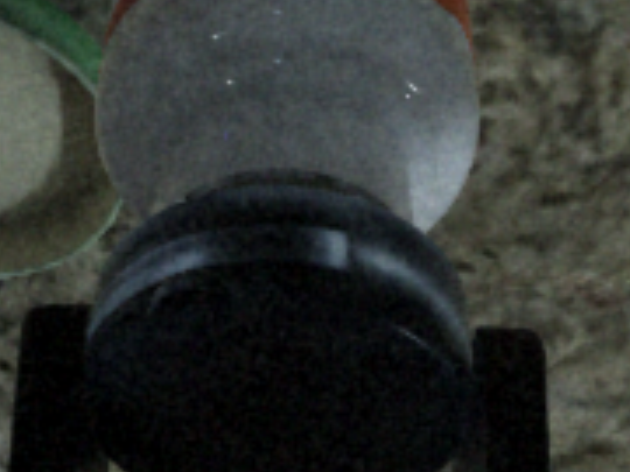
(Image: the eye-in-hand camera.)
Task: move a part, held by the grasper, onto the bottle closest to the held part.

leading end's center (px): [280, 317]
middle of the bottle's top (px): [282, 267]
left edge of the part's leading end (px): [94, 310]
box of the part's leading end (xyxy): [93, 182, 467, 425]
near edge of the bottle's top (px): [285, 167]
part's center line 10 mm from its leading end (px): [277, 391]
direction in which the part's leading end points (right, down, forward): [0.02, -0.77, 0.64]
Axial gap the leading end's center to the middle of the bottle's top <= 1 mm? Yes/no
no
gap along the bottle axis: 13.7 mm
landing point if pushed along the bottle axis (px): [283, 228]
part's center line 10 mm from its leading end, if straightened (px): [278, 390]
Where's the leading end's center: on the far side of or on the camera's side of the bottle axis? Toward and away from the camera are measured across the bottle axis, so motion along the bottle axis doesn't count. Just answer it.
camera's side
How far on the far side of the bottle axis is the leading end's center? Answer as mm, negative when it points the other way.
-6.6
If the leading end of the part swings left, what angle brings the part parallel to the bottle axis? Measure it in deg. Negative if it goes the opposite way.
0.5
